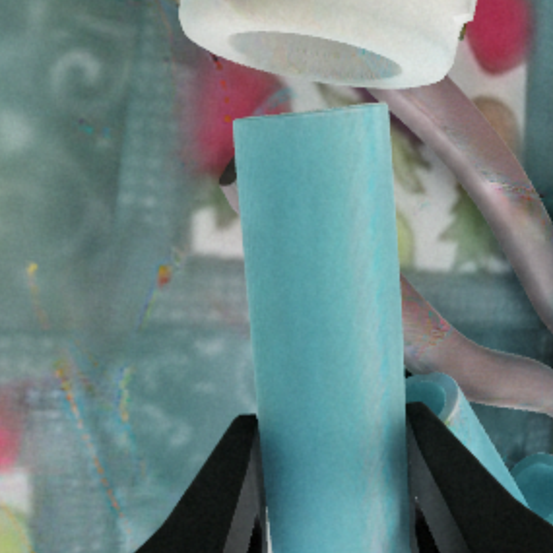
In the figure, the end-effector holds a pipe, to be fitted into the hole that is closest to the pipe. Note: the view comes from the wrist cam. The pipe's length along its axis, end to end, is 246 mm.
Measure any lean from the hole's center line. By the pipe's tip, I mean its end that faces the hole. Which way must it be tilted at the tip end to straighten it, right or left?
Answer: right

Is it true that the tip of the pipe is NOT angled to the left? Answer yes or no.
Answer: no

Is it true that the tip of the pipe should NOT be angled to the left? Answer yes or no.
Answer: yes

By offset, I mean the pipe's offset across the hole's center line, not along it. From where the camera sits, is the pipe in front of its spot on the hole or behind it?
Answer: behind

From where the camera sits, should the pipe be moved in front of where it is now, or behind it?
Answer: in front

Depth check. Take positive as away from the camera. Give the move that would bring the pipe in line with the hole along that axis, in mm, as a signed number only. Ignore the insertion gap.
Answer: -6.2

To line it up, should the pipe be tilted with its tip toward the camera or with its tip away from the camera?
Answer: Tilt it 7° with its tip away from the camera.

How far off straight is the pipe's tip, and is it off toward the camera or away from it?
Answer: 7°, toward the camera

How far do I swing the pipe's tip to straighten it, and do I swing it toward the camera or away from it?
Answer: 7°, away from the camera
